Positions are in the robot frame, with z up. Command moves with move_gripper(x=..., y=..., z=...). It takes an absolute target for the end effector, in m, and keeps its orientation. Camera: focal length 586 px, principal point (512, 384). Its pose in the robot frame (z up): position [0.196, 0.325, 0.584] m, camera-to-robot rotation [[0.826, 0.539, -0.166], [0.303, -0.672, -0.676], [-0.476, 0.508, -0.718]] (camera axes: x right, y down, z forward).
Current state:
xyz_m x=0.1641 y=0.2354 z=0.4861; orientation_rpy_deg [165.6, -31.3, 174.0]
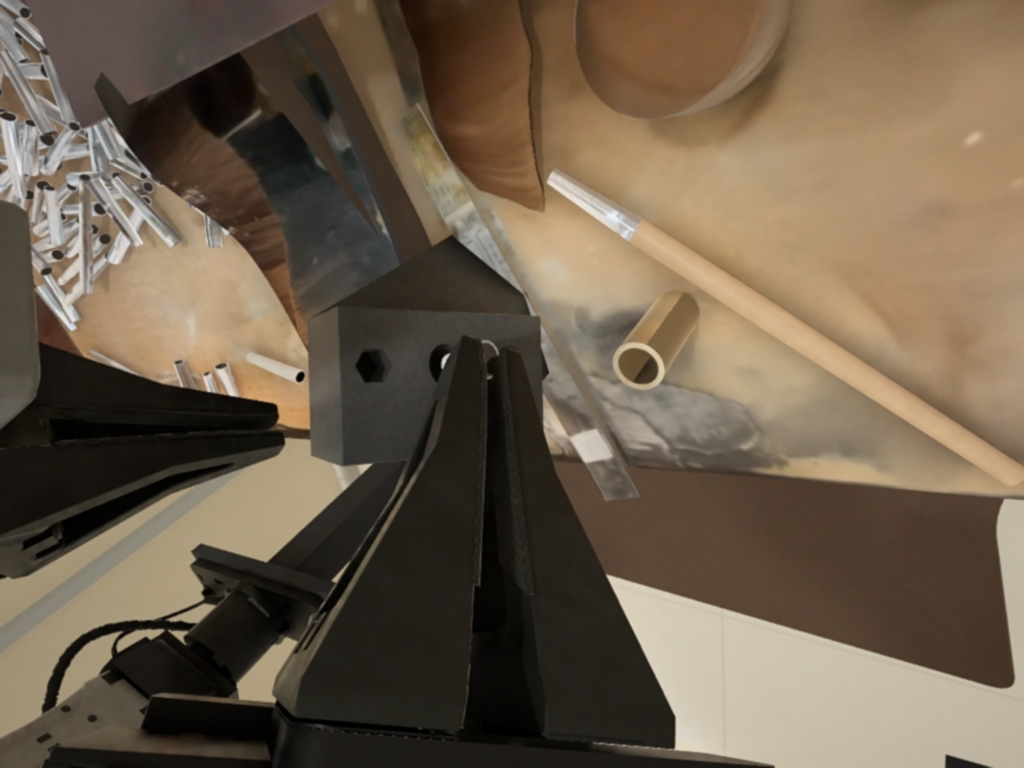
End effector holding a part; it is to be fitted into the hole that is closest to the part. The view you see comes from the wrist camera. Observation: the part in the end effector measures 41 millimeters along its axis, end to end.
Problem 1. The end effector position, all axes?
x=0.1641 y=0.2354 z=0.4861
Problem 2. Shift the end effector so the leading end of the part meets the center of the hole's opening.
move_gripper(x=0.1630, y=0.2344, z=0.4859)
